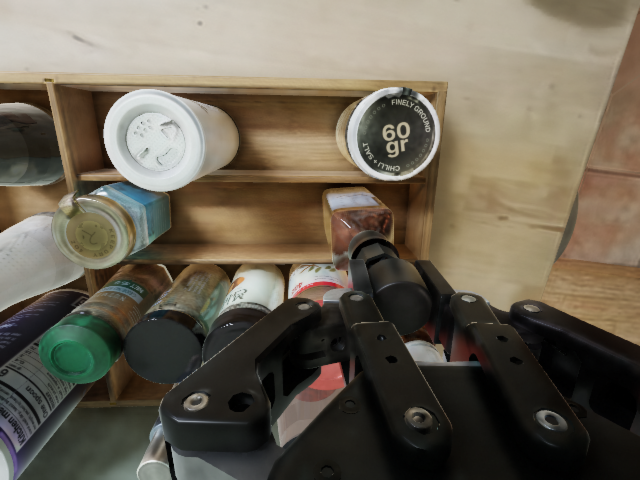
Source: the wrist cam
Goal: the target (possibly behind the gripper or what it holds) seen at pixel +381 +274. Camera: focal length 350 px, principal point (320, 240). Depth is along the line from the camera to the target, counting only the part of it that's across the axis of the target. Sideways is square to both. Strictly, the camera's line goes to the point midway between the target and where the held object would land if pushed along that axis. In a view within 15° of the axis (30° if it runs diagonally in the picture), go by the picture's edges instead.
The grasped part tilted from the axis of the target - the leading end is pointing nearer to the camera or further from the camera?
Nearer
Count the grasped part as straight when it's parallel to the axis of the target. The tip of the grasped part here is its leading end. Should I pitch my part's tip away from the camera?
Yes.
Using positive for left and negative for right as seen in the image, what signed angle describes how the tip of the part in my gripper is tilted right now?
-6.8°
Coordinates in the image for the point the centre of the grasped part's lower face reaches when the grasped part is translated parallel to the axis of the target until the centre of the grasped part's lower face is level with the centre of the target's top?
(386, 275)
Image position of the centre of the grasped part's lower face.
(391, 283)
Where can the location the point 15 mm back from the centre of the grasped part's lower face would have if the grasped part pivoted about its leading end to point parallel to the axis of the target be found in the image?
(400, 298)
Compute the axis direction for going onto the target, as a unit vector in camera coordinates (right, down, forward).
[-0.05, -0.30, 0.95]
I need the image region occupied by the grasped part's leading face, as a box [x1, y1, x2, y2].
[362, 258, 420, 306]
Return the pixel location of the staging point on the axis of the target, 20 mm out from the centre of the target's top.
(392, 293)
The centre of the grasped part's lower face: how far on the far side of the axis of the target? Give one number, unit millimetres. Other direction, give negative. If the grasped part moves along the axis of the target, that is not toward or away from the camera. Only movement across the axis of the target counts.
+1.9
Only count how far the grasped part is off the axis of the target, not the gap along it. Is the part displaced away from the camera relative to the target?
Yes
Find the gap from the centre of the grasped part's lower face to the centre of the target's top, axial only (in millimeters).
8.7
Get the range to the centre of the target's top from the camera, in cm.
17.0 cm
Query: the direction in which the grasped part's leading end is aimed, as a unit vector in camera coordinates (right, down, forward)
[0.00, -0.43, 0.90]
